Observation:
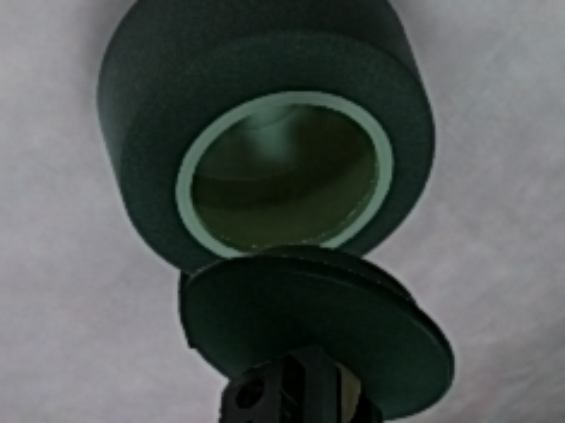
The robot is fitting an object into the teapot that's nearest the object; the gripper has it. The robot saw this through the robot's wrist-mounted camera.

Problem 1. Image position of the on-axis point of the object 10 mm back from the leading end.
(315, 342)
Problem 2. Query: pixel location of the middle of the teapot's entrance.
(287, 186)
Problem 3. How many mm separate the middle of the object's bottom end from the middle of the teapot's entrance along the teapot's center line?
42.2 mm
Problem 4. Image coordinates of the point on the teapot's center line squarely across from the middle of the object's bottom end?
(327, 305)
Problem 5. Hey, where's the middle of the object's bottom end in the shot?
(327, 305)
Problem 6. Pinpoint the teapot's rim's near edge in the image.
(262, 109)
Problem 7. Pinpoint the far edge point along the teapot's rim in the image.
(308, 250)
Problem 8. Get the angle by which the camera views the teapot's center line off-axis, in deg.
41.1
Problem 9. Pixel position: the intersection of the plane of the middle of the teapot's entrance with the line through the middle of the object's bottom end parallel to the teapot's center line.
(287, 186)
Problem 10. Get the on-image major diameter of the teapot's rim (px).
194
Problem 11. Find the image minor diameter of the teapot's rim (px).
147
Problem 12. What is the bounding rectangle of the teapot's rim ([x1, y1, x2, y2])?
[190, 104, 380, 255]
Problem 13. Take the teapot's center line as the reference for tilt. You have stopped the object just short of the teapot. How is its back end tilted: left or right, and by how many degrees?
Left, 29.6°
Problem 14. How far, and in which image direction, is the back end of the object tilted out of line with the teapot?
29.6° to the left
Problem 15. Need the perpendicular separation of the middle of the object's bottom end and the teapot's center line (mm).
0.1
